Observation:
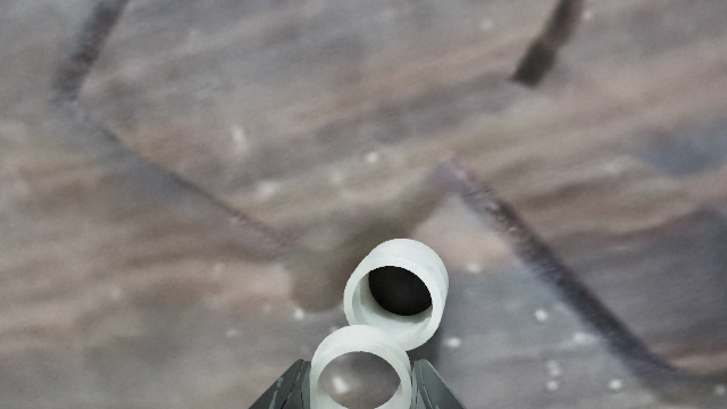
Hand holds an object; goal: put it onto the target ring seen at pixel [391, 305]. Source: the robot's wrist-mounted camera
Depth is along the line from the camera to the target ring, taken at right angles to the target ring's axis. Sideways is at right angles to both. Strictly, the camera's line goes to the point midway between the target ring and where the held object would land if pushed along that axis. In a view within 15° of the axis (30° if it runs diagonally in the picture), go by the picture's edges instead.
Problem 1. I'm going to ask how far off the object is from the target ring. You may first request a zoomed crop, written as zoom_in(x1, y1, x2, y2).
zoom_in(230, 129, 510, 409)
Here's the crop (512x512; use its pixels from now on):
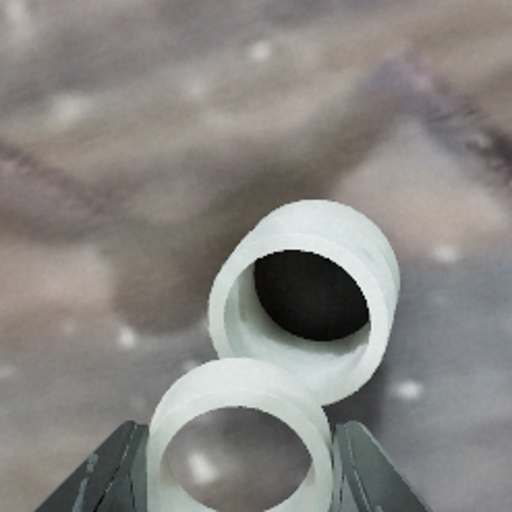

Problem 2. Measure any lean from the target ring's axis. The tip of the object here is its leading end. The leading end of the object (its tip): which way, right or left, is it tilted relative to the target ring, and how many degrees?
Left, 8°

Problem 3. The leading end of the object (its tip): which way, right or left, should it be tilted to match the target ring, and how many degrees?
Right, 8°

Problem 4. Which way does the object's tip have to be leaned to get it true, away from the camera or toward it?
Toward

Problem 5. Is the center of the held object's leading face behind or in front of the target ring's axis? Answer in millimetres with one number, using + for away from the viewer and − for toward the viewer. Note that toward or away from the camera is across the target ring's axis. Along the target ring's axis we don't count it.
15

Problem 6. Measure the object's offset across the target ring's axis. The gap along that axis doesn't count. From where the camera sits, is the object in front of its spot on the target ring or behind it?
behind

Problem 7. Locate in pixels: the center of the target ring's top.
x=296, y=321

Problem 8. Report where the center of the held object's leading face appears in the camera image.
x=239, y=444

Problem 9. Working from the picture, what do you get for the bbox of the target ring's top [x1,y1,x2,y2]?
[207, 232, 388, 408]

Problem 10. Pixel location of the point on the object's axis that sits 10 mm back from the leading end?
x=236, y=480

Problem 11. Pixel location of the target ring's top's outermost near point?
x=334, y=241

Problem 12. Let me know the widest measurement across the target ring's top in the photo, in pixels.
185 px

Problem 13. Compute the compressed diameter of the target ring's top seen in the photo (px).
170 px

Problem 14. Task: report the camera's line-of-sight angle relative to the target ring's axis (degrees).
21 degrees

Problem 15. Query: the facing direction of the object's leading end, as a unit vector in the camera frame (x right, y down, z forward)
[0.03, -0.16, 0.99]

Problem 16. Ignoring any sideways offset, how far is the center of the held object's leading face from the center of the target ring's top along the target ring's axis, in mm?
3 mm

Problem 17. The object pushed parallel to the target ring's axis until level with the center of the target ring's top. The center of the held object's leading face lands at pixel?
x=245, y=433

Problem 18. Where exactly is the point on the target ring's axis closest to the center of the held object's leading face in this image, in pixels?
x=292, y=331

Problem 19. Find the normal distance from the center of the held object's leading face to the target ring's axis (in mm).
15 mm
